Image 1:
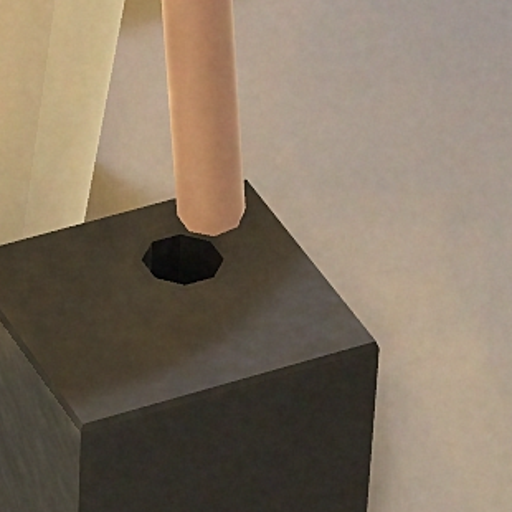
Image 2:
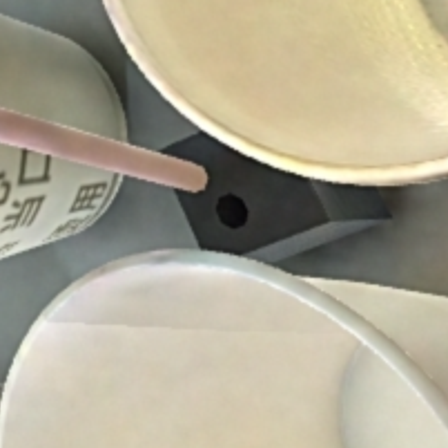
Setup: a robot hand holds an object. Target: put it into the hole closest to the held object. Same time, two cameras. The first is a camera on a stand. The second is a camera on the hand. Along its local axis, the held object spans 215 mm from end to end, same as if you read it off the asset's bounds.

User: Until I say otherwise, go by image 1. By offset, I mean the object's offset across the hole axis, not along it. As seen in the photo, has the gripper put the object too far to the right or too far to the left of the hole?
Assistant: It has put it too far to the right.

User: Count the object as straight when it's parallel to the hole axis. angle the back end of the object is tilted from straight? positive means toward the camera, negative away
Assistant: +7.9°

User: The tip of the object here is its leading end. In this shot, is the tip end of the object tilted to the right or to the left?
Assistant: It's tilted to the right.

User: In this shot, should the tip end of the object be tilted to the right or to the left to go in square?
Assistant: It should be tilted to the left.

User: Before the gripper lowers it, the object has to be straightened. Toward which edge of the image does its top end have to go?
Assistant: Right

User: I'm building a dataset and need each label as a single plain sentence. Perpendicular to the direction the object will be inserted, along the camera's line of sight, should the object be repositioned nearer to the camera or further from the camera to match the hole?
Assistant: It should be repositioned further from the camera.

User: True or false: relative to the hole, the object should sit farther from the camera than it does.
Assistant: True
